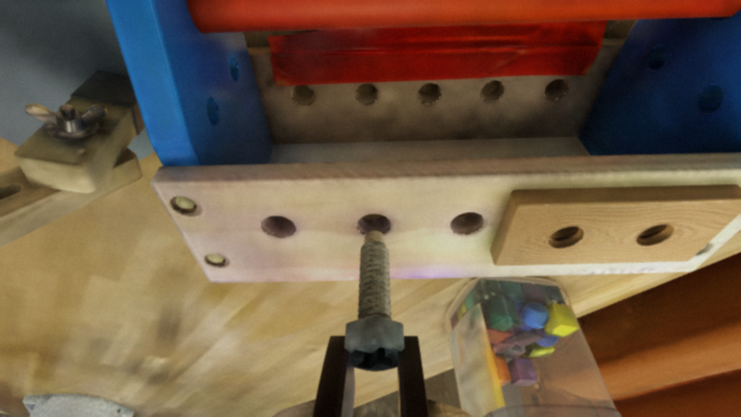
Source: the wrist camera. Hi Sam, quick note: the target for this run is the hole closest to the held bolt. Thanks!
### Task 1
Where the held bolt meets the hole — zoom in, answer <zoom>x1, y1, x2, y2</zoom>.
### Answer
<zoom>280, 200, 450, 370</zoom>
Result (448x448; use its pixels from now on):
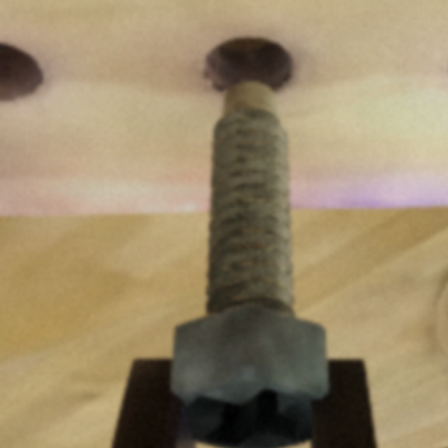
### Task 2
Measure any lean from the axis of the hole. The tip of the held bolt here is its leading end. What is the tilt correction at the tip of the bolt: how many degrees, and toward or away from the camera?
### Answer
4° toward the camera
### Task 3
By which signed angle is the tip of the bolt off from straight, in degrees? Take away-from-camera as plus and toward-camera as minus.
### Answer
+4°
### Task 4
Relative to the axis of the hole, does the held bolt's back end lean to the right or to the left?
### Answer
left
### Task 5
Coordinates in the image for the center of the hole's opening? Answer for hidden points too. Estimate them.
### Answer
[248, 68]
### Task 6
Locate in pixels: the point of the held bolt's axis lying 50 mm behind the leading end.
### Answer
[248, 411]
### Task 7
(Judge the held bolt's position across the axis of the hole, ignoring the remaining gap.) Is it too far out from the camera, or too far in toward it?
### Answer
Too far in toward the camera, 1.5 mm.
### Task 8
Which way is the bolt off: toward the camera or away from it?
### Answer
Toward the camera, 1.5 mm.
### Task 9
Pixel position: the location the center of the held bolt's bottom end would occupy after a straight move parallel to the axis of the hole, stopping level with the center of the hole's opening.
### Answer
[249, 61]
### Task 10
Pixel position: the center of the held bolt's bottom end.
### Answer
[250, 97]
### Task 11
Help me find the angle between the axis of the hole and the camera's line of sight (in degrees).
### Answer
49 degrees
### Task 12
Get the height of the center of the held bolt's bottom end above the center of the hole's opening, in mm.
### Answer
7.5 mm
